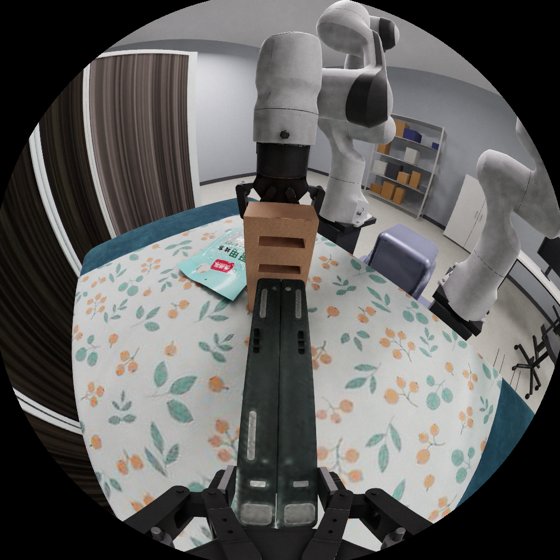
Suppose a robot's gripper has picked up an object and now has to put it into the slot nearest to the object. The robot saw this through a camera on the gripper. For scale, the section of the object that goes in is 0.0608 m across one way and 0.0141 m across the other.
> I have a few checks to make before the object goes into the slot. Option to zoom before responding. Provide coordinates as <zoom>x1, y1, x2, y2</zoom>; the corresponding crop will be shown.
<zoom>170, 200, 460, 490</zoom>
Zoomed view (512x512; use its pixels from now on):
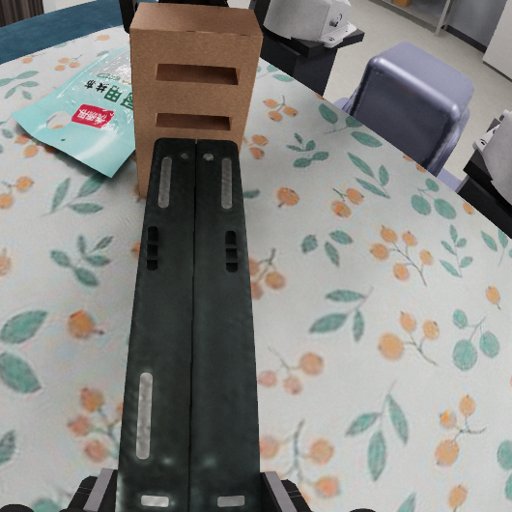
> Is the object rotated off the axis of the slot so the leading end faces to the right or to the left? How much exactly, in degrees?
0 deg
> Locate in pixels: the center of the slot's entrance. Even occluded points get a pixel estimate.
[193, 121]
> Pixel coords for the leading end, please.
[195, 145]
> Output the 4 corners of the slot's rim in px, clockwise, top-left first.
[155, 112], [232, 116], [230, 130], [155, 126]
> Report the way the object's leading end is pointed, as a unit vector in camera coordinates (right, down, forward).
[0.02, -0.67, 0.74]
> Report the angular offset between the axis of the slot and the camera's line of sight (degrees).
39
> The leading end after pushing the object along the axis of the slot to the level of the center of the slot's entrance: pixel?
[196, 123]
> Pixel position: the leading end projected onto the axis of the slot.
[193, 143]
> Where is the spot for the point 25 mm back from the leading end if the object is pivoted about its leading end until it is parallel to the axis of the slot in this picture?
[195, 170]
